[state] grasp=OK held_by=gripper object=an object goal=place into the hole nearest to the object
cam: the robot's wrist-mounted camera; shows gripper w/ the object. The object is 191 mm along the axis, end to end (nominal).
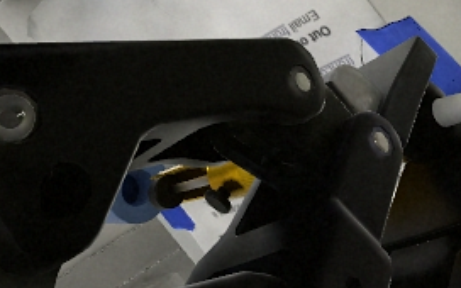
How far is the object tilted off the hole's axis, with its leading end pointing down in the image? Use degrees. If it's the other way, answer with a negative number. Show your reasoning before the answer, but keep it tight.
Leading end at [163, 191]
50 mm back along its center line: [208, 178]
If it were straight, that would be at [206, 185]
The difference has a component of 6.7 px up in the image
At about 2.59 px/mm, that's 6.7 / 2.59 = 2.6 mm
Its tail end leans asin(2.6 / 50) = 3° that way, so its leading end points down in the image
Answer: +3

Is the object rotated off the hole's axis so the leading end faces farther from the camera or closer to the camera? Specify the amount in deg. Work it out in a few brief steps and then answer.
Leading end at [163, 191]
50 mm back along its center line: [208, 178]
If it were straight, that would be at [206, 185]
The difference has a component of 2.5 px farther from the camera
At about 2.25 px/mm, that's 2.5 / 2.25 = 1.1 mm
Its tail end leans asin(1.1 / 50) = 1° that way, so its leading end points closer to the camera
Answer: 1° closer

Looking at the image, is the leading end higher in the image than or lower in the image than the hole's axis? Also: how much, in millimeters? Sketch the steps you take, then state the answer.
Leading end at [163, 191], hole at [138, 187]
Gap along the axis ≈ 35.8 mm
Pushed straight in, it lands at [140, 194]
Its miss has a component of 7.2 px down in the image
Scale that way ≈ 1.98 px/mm
Offset = 7.2 / 1.98 = 3.6 mm
Answer: 3.6 mm lower
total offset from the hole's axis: 3.7 mm
